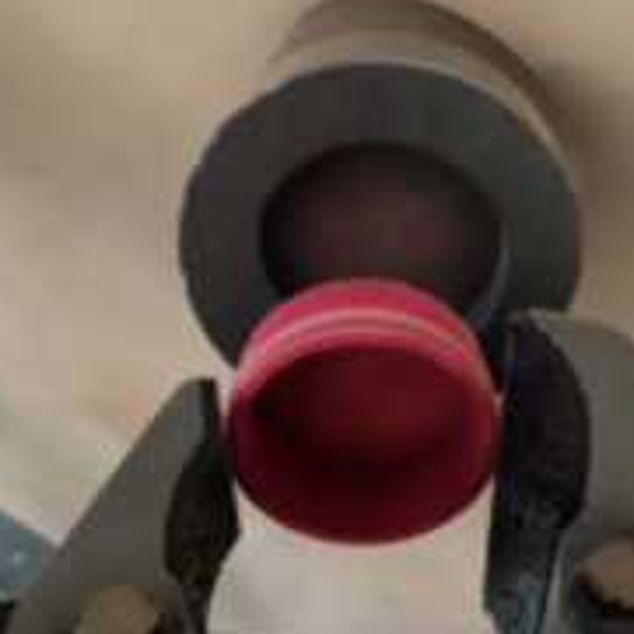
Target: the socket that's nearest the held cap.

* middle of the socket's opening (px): (376, 267)
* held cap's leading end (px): (361, 379)
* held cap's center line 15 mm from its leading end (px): (362, 437)
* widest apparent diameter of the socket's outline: 259 px
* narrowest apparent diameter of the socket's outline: 235 px
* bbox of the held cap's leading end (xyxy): [242, 275, 481, 468]
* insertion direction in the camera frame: [0.06, -0.52, 0.85]
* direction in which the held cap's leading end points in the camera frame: [0.00, -0.56, 0.83]
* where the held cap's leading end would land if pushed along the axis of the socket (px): (364, 352)
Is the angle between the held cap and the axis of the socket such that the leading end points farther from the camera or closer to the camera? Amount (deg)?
closer, 2°
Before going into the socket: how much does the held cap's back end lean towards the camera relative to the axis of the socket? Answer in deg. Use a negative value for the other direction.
-2
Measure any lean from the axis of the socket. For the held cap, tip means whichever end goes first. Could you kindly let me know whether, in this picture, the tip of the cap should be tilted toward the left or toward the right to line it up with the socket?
The tip should be tilted toward the right.
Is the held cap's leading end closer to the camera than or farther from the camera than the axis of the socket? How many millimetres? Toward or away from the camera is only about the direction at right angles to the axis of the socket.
farther, 16.4 mm
